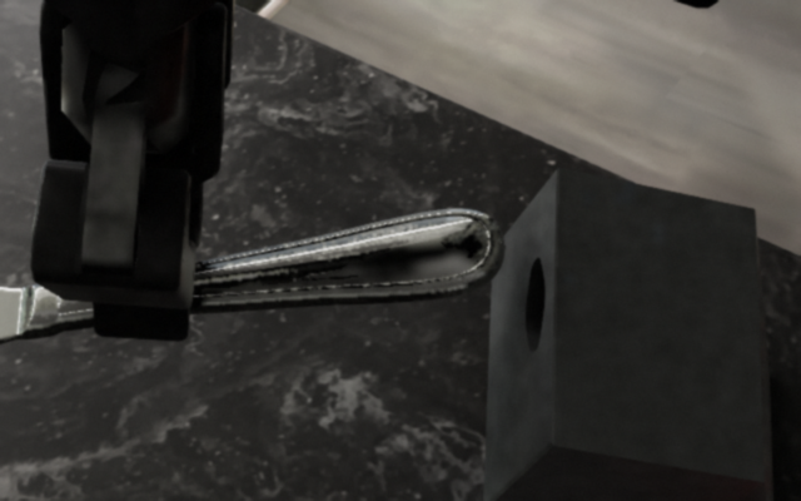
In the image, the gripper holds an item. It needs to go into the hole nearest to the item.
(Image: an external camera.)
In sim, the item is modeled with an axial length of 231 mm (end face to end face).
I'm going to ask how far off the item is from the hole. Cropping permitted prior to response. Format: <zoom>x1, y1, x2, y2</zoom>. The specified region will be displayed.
<zoom>160, 0, 610, 450</zoom>
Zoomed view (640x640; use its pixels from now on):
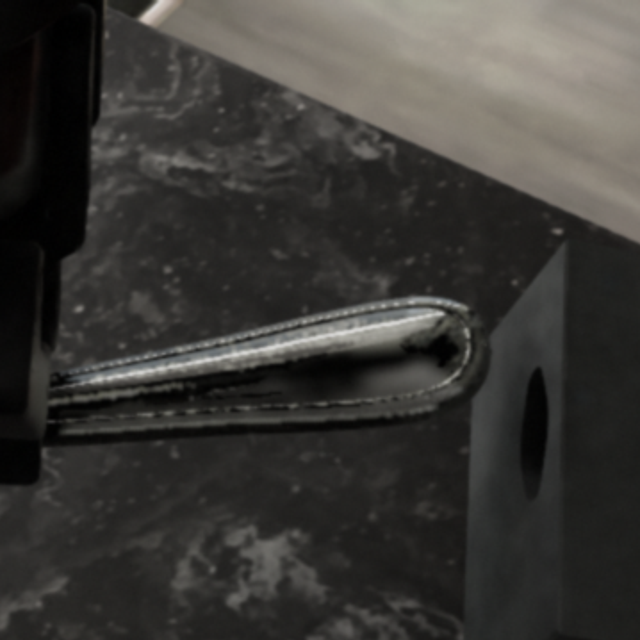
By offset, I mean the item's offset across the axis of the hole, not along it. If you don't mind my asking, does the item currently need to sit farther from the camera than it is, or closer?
closer
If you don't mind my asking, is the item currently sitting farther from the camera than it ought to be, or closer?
farther
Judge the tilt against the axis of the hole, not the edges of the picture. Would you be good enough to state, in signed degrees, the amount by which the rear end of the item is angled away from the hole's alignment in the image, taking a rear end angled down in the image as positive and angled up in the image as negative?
+19°
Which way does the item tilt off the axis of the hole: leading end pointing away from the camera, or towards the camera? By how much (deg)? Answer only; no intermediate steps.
Towards, 27°
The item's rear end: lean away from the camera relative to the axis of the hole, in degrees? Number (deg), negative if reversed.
27
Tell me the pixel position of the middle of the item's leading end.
[490, 348]
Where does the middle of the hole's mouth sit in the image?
[534, 434]
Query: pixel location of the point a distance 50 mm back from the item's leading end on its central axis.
[189, 391]
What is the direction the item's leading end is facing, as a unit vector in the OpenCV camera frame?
[0.97, -0.14, -0.21]
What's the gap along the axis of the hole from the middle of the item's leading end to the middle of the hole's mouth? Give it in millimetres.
6 mm
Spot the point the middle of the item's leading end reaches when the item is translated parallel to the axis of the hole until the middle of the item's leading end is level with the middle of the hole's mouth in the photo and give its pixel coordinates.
[527, 355]
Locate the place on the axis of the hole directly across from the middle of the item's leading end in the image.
[495, 426]
